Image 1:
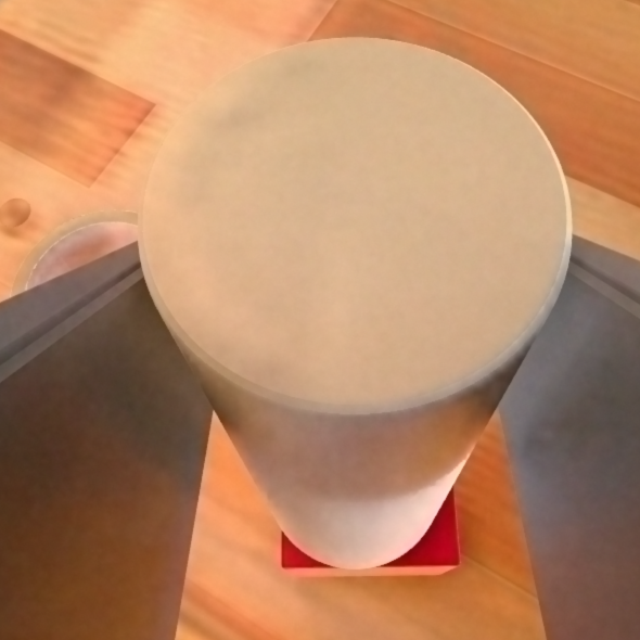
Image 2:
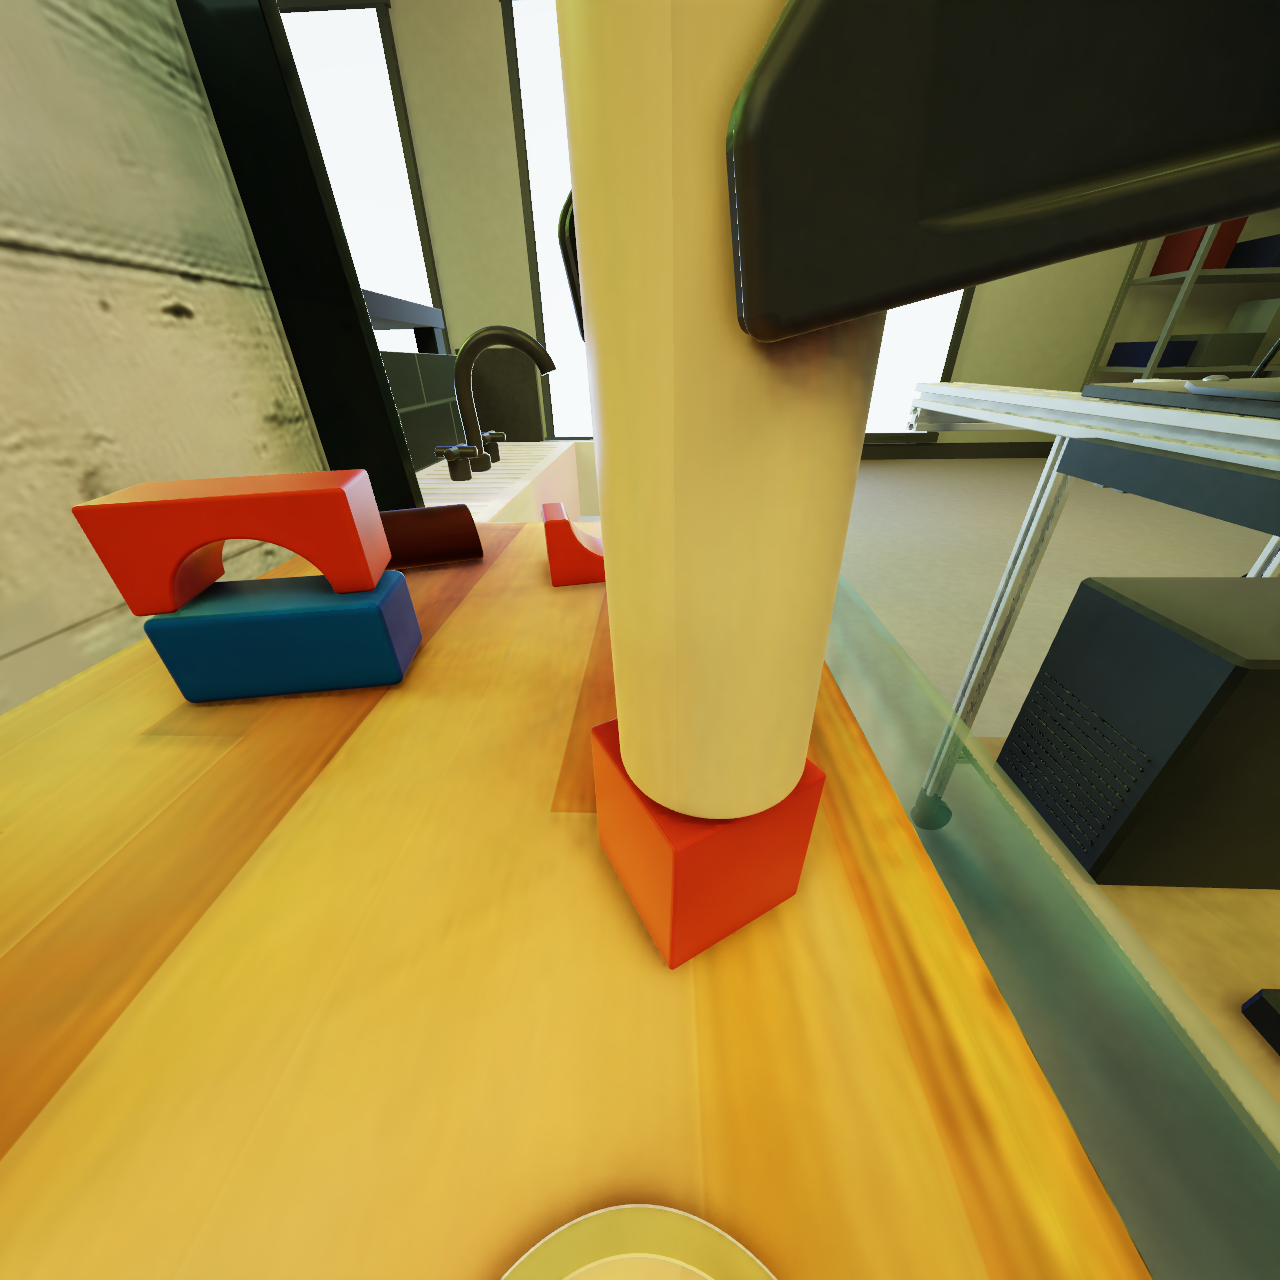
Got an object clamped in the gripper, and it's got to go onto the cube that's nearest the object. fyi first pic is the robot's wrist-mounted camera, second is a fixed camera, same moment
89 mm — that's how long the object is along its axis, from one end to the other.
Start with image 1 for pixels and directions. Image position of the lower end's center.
[353, 475]

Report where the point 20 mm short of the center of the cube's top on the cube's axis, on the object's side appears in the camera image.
[369, 452]

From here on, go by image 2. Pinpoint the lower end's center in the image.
[710, 747]

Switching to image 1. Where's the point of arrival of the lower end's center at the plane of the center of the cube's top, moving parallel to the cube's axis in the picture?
[353, 477]

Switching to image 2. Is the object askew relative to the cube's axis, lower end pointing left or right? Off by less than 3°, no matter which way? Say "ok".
ok

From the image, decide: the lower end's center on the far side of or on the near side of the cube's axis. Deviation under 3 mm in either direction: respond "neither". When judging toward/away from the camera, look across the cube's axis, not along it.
neither

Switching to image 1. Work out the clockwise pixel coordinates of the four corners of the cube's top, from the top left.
[281, 394], [446, 390], [462, 566], [279, 569]

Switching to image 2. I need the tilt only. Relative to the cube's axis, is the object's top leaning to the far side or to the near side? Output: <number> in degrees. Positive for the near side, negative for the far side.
1

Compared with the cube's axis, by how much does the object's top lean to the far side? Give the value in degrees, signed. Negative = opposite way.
-1

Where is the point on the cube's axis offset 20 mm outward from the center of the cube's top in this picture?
[707, 644]

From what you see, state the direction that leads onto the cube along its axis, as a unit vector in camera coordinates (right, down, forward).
[0.02, 0.86, 0.50]

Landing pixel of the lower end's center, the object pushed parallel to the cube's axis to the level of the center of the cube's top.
[709, 756]

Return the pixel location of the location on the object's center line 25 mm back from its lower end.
[716, 609]

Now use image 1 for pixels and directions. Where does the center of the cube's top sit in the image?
[367, 476]

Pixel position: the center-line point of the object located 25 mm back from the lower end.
[353, 437]

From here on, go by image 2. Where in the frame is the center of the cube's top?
[701, 748]

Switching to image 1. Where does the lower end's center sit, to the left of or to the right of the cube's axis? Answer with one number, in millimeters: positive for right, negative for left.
-2.3

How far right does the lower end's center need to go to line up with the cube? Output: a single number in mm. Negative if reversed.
2.3
